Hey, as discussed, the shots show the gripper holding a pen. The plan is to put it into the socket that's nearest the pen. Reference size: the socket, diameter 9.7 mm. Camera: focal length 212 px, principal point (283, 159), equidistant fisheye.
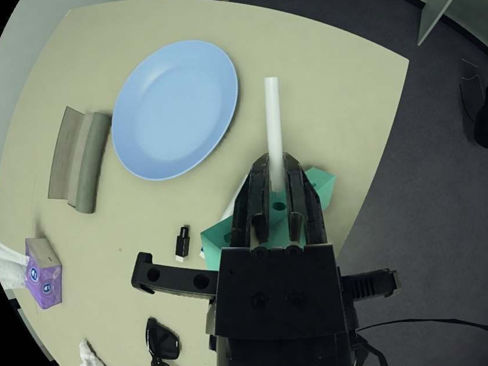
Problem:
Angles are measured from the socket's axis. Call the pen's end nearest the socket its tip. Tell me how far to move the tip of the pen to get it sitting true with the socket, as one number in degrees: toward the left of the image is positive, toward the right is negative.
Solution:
8°
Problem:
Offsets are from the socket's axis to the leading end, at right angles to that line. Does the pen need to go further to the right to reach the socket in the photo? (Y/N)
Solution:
Y
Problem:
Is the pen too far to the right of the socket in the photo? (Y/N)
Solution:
N
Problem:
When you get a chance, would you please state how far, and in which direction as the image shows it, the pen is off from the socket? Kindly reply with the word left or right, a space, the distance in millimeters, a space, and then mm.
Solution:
left 1 mm
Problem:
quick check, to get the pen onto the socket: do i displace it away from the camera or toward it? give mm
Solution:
toward the camera, 9 mm
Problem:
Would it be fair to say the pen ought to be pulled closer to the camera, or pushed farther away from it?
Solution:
pulled
